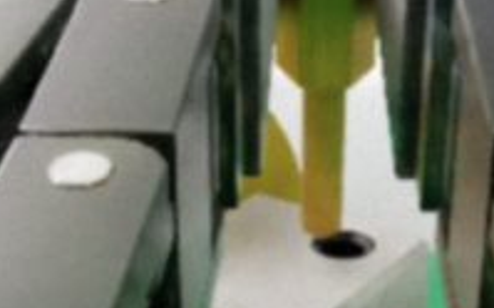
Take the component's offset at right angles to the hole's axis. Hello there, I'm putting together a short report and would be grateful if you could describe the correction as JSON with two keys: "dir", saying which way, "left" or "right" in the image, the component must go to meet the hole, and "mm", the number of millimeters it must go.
{"dir": "right", "mm": 2.7}
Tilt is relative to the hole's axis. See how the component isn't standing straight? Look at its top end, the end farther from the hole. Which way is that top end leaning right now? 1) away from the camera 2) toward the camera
2
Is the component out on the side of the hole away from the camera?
No
